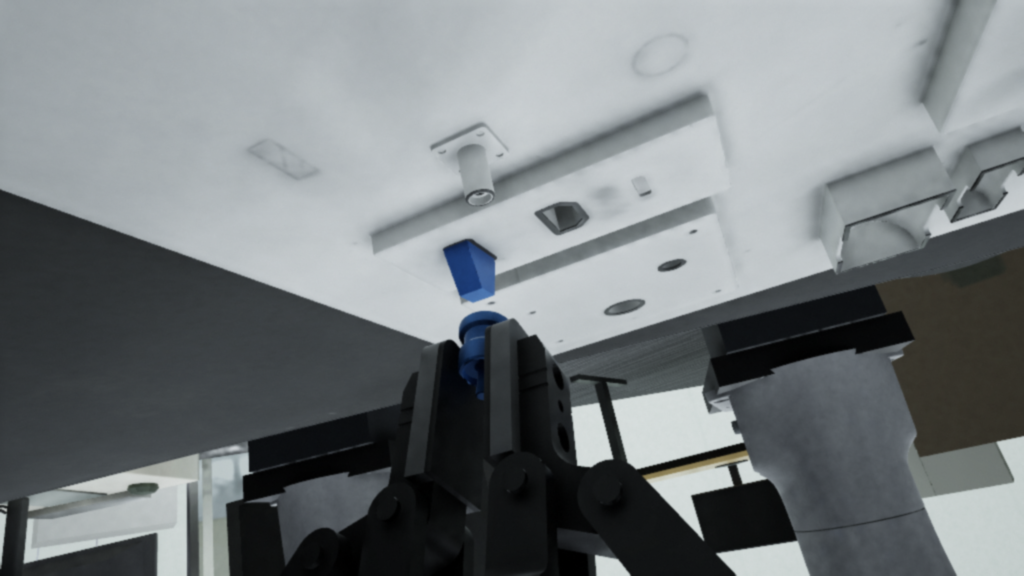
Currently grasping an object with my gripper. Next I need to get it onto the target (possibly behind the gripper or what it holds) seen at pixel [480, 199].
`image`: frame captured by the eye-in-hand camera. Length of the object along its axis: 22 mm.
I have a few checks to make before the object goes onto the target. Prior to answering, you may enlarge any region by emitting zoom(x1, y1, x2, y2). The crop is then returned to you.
zoom(290, 150, 610, 470)
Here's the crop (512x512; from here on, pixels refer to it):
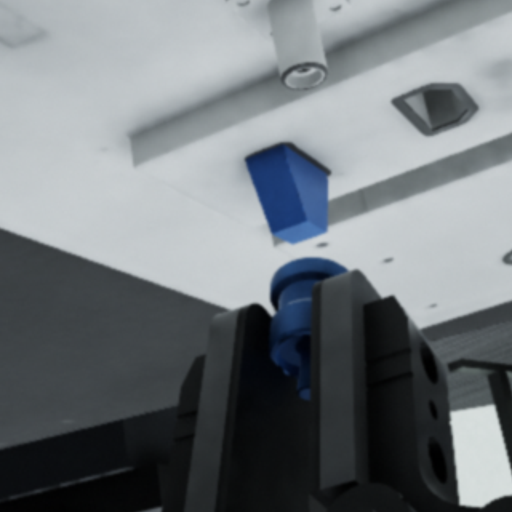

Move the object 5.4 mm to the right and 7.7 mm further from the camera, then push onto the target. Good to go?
Not yet. That move goes the wrong way. Swing the object's rear end 10° to the right and 24° further from the camera, pivoting on its leading end. Shift the object 5.4 mm to the right and 7.7 mm nearer to the camera. Then push it straight on.
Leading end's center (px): (313,284)
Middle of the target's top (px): (305,78)
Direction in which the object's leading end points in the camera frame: [0.01, -0.70, 0.71]

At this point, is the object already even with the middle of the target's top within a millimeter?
No
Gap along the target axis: 34.6 mm
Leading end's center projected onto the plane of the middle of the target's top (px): (279,105)
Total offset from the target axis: 9.4 mm
